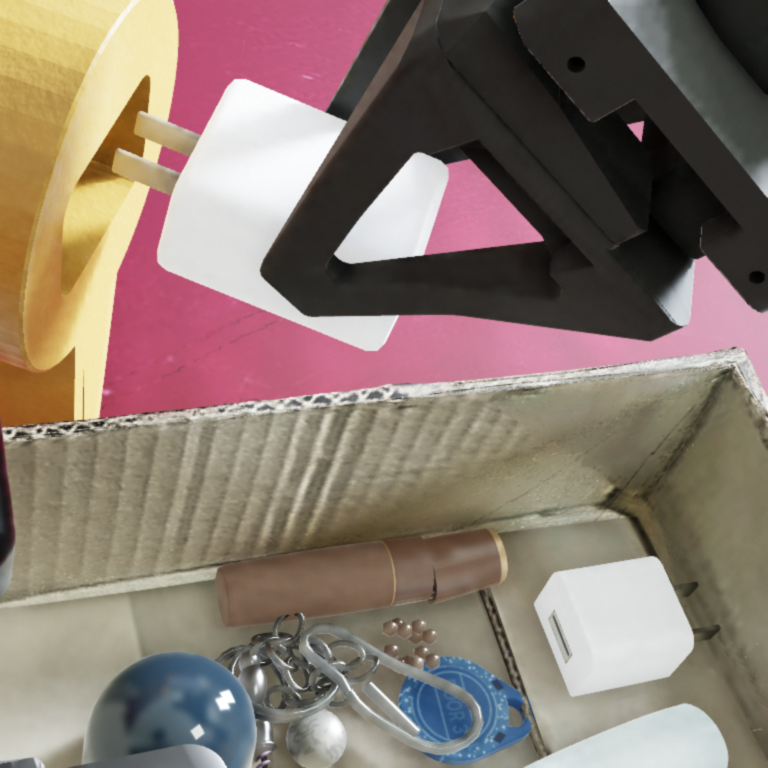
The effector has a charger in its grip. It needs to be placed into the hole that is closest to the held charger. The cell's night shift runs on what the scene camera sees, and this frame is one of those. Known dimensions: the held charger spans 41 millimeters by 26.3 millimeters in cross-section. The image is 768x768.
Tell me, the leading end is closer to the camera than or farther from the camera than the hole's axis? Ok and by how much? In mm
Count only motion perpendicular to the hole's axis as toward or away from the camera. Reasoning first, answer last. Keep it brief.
Leading end at (125, 140), hole at (106, 184)
Gap along the axis ≈ 1.5 mm
Pushed straight in, it lands at (118, 137)
Its miss has a component of 3.8 px closer to the camera
Scale that way ≈ 1.18 px/mm
Offset = 3.8 / 1.18 = 3.2 mm
Answer: 3.2 mm closer
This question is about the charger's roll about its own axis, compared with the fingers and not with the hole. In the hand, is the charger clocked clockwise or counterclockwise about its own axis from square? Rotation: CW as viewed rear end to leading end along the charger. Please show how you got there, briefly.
Across its leading end, its midline runs from (122, 150) to (127, 129)
Square in the fingers, that would run from (122, 151) to (127, 129)
So it's rolled about 2° counterclockwise
Answer: Counterclockwise
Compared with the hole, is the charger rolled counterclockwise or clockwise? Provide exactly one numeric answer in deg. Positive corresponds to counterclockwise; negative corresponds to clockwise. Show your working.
Across its leading end, its midline runs from (122, 150) to (127, 129)
Matched to the hole, that would run from (123, 150) to (127, 129)
So it's rolled about 1° clockwise
Answer: -1
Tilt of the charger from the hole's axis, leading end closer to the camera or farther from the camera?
Closer
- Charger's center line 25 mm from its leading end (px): (238, 186)
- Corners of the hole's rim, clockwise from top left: (152, 61), (142, 169), (59, 309), (63, 203)
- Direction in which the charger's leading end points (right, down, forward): [-0.93, -0.37, -0.08]
